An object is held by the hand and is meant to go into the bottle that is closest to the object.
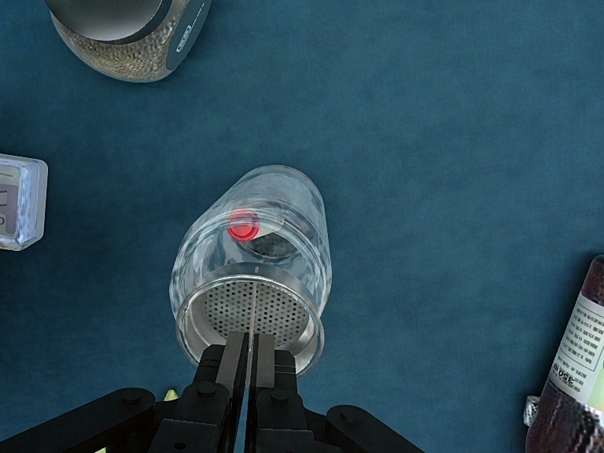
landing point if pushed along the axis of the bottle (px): [258, 299]
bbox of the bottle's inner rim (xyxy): [176, 227, 316, 360]
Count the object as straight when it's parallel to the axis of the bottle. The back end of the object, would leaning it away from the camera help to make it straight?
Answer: No
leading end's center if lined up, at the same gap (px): [242, 306]
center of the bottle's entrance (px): [246, 295]
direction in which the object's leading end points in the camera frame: [0.07, -0.52, 0.85]
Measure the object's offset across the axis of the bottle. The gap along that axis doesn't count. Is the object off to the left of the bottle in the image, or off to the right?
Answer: It's off to the right.
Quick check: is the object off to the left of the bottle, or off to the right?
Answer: It's off to the right.
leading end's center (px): [254, 311]
